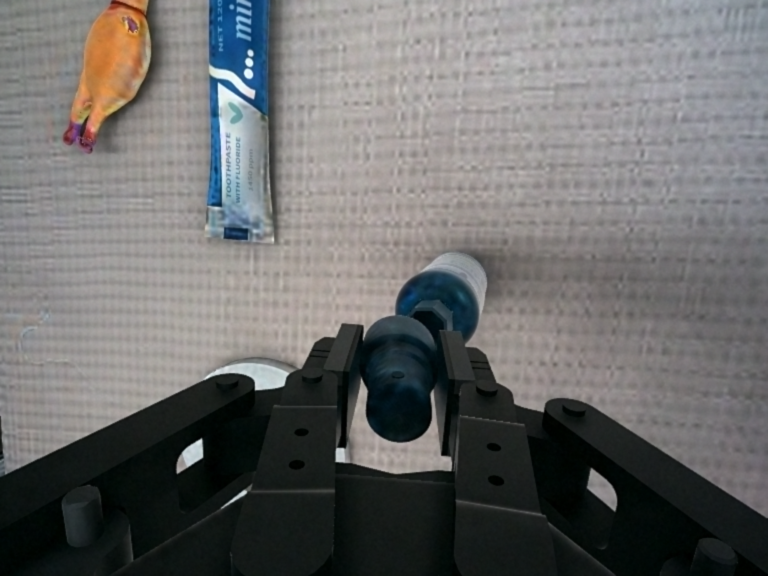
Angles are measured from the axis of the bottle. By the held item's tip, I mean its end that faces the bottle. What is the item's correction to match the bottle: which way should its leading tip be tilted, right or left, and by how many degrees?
Right, 10 degrees
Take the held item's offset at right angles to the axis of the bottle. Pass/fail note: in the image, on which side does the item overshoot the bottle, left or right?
Left
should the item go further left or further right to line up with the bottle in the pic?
further right
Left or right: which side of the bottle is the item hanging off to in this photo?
left
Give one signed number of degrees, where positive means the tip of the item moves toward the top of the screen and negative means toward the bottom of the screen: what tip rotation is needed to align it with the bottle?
-8
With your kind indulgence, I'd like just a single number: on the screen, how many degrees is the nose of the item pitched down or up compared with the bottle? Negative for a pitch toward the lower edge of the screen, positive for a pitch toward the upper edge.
+8°
